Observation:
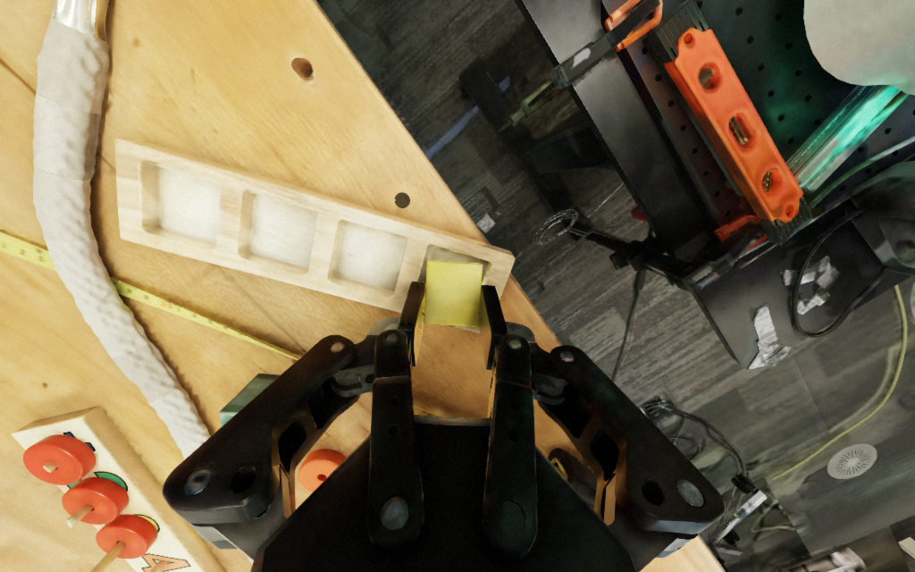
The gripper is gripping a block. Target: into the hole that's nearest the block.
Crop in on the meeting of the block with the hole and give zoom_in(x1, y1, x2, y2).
zoom_in(390, 190, 550, 350)
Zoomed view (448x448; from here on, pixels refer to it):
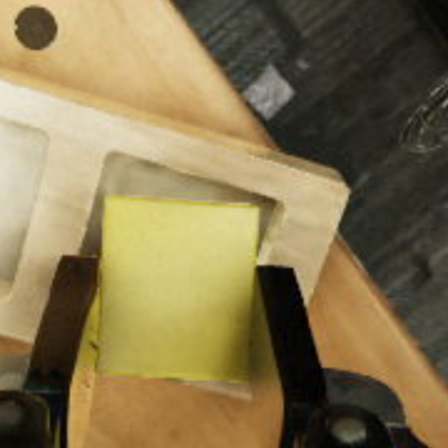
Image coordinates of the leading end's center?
(174, 280)
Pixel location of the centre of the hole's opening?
(171, 260)
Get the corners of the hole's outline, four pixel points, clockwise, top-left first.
(106, 147), (288, 202), (231, 364), (59, 316)
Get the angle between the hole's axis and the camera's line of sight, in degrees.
18°
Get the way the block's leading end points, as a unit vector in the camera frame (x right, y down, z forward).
[-0.05, -0.08, 1.00]
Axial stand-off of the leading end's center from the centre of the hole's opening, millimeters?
13.2 mm
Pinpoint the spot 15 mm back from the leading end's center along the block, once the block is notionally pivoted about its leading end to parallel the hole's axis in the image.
(175, 308)
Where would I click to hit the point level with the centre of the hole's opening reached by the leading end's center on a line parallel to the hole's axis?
(174, 259)
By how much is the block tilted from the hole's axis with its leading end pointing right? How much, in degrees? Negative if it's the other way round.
-1
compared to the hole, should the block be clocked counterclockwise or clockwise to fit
clockwise
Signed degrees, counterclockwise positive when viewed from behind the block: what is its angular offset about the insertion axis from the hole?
+13
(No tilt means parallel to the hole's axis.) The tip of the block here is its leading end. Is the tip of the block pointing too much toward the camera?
No
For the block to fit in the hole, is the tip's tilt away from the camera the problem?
Yes
